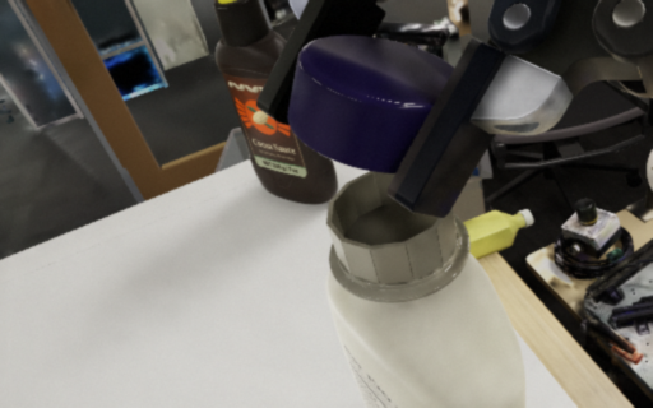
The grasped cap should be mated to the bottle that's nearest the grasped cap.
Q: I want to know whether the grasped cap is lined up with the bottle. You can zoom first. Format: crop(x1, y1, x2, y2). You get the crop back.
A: crop(220, 0, 560, 340)
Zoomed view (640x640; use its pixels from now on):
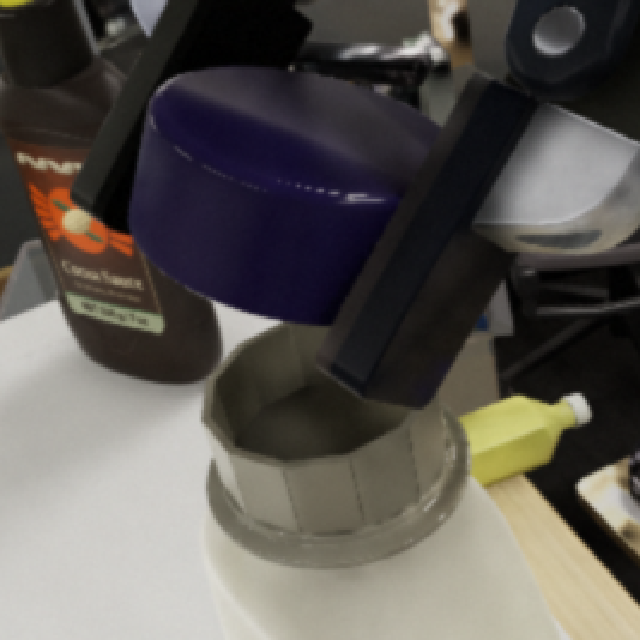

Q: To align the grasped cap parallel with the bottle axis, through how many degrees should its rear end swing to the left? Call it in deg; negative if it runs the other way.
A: 24

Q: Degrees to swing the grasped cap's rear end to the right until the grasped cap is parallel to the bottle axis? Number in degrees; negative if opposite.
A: -24

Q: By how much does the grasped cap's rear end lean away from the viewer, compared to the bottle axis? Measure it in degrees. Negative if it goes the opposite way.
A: 1

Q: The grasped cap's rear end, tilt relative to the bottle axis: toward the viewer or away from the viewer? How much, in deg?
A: Away, 1°

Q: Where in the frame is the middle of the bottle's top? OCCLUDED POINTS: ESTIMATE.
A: x=317, y=383

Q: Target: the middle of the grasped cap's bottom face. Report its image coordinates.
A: x=280, y=243

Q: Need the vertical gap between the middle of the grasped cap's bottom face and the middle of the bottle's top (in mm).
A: 24 mm

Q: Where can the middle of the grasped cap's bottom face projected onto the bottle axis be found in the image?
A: x=282, y=244

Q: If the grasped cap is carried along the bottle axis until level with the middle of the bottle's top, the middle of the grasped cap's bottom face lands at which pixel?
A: x=315, y=382

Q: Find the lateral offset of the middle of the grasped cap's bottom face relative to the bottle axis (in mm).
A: 0 mm
